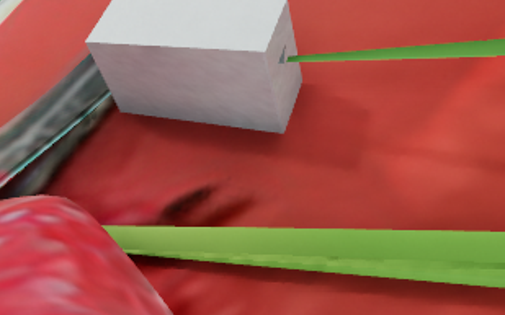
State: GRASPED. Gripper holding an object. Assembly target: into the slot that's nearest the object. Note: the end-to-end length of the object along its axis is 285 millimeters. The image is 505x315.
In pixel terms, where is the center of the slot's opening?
x=282, y=58
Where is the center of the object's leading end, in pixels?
x=287, y=59
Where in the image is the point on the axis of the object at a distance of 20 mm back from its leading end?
x=382, y=55
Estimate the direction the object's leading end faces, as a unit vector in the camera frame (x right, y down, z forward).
[-0.79, 0.01, 0.61]
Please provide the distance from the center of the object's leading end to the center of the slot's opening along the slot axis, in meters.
0.002
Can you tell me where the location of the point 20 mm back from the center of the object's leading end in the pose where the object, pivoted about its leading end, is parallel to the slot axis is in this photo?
x=384, y=65
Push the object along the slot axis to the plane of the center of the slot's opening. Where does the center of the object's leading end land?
x=277, y=59
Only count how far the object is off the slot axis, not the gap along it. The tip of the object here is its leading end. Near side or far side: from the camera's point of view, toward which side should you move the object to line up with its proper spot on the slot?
Far side
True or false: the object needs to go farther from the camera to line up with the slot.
True
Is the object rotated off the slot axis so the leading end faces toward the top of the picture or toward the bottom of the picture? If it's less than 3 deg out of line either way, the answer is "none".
Down
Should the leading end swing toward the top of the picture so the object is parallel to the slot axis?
Yes
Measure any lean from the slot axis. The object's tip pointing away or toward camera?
away
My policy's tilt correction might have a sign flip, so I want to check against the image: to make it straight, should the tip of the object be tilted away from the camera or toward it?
The tip should be tilted toward the camera.
